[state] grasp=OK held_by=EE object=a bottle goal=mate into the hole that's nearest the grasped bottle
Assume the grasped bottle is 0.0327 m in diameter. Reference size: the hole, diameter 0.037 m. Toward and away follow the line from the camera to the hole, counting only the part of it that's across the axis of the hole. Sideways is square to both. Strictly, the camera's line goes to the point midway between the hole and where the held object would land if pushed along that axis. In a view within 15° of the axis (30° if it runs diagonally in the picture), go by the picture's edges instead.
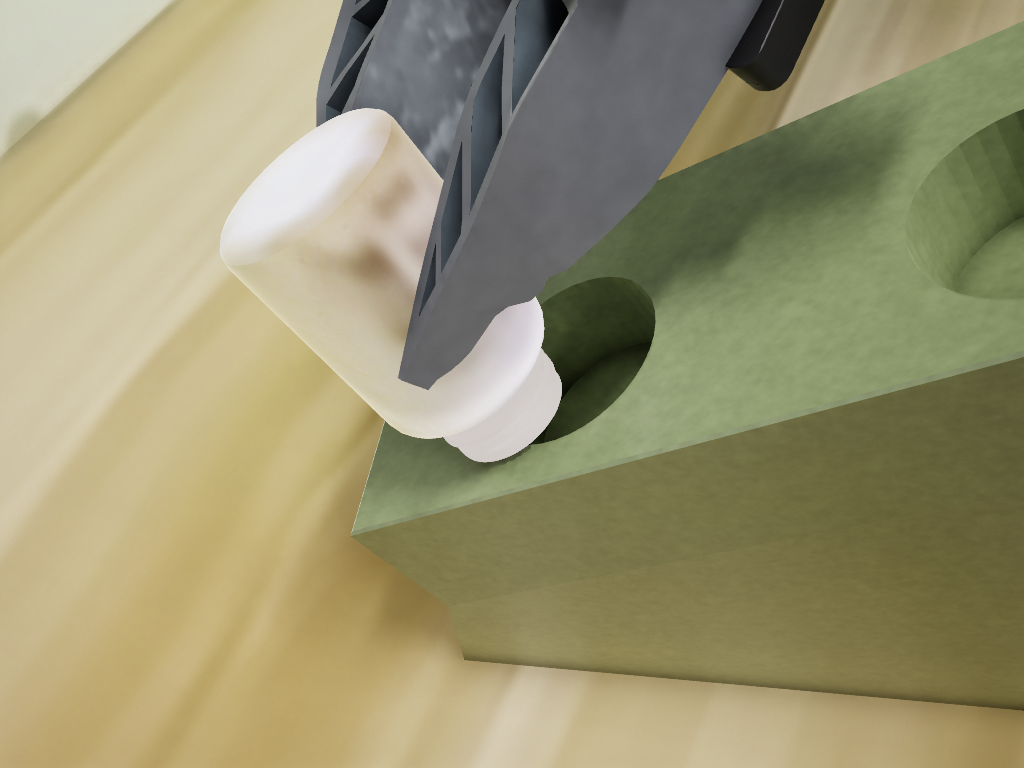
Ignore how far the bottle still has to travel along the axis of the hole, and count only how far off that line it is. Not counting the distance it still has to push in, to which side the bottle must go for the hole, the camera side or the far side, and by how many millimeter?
To the far side, 1 mm.

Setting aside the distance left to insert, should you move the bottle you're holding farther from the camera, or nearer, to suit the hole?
Farther

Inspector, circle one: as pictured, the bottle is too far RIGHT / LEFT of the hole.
Left

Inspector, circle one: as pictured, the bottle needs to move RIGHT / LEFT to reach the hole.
Right

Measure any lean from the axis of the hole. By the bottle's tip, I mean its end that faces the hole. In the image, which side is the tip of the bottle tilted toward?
Left

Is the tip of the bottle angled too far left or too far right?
Too far left

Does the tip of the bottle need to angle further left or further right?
Further right
